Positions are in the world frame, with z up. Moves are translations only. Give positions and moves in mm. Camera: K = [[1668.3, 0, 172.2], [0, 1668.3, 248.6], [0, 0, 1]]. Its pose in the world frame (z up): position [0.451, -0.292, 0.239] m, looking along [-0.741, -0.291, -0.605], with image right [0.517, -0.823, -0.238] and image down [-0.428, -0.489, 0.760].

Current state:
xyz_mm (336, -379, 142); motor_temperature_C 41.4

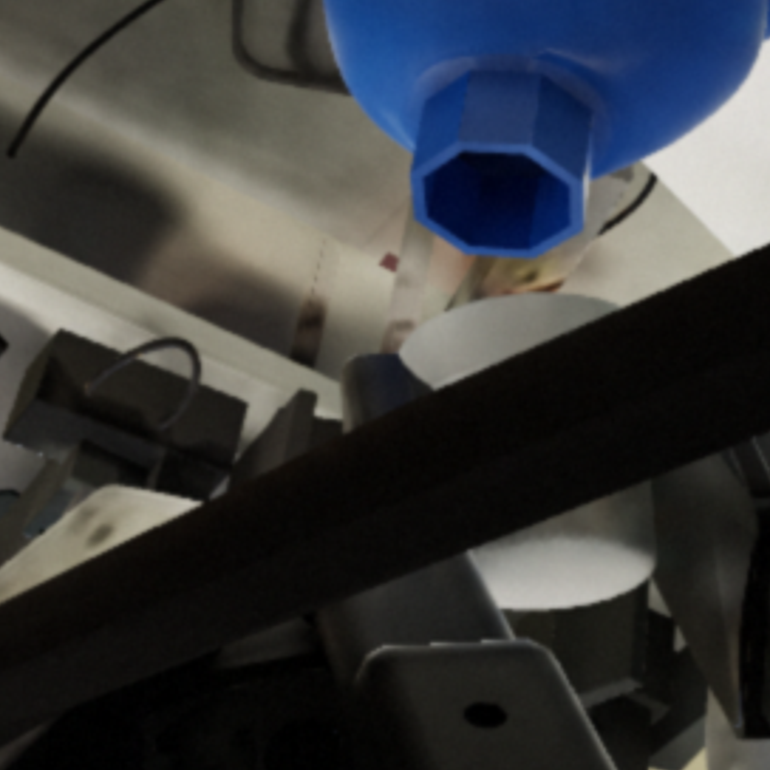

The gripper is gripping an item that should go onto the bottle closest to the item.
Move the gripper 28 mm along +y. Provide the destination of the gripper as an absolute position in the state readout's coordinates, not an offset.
(336, -351, 142)

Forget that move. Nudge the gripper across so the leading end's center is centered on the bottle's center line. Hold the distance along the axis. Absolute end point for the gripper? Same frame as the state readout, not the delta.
(329, -378, 142)

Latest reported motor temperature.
41.4 C
